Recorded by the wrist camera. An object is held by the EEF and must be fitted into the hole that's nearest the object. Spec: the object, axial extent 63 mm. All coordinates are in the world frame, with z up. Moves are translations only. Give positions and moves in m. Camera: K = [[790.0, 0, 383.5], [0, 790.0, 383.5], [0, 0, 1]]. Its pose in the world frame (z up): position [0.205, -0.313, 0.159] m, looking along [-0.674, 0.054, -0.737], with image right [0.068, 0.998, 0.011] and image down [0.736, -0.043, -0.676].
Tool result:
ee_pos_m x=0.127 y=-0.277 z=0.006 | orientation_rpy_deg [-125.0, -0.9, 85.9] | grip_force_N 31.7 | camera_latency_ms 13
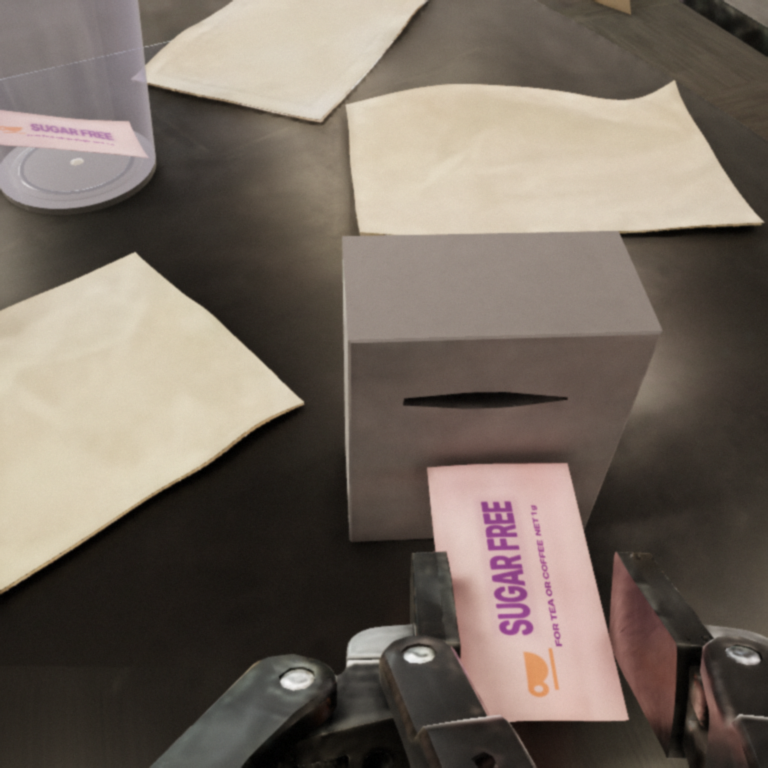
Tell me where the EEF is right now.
x=0.127 y=-0.277 z=0.006

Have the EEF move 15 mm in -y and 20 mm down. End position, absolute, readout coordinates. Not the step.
x=0.127 y=-0.292 z=-0.014

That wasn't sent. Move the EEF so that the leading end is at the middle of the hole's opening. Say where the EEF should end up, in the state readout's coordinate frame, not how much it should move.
x=0.125 y=-0.282 z=0.028
